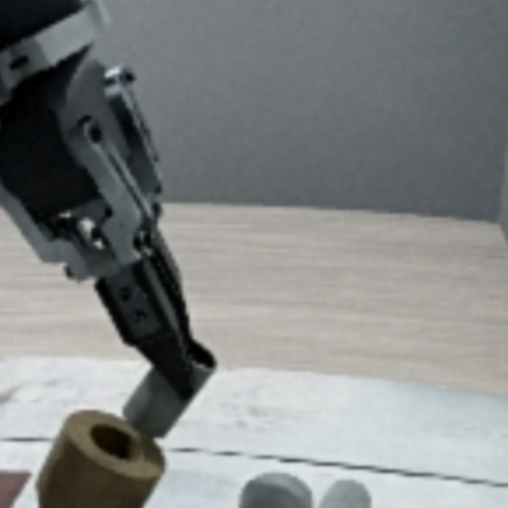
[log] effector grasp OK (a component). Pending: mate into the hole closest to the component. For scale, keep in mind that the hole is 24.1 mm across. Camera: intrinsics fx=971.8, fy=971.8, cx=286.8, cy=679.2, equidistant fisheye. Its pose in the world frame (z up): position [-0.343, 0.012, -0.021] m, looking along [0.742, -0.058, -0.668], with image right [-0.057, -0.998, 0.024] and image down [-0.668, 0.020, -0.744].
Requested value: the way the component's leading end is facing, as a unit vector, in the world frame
[0.05, 0.57, -0.82]

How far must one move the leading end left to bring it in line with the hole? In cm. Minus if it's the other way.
0.6

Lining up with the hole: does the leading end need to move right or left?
left

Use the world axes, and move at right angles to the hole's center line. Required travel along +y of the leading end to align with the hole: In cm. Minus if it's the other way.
0.7

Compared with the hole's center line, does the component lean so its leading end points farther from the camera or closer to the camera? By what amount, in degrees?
2° farther

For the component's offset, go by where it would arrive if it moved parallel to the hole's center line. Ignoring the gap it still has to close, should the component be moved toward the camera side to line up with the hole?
Yes

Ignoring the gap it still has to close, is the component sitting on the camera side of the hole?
No

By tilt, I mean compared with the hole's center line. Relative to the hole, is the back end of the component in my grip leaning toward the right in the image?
Yes

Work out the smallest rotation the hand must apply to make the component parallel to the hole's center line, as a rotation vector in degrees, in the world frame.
[-5, 2, 1]

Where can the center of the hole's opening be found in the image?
(116, 442)

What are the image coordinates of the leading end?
(144, 422)

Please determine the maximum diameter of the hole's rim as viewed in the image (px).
60

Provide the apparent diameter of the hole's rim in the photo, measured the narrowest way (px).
28

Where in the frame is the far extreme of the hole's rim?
(123, 430)

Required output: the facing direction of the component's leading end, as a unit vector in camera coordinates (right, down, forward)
[-0.59, 0.59, 0.55]

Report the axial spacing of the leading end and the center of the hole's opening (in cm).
0.8

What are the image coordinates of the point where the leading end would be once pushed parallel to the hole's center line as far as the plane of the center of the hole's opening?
(136, 436)
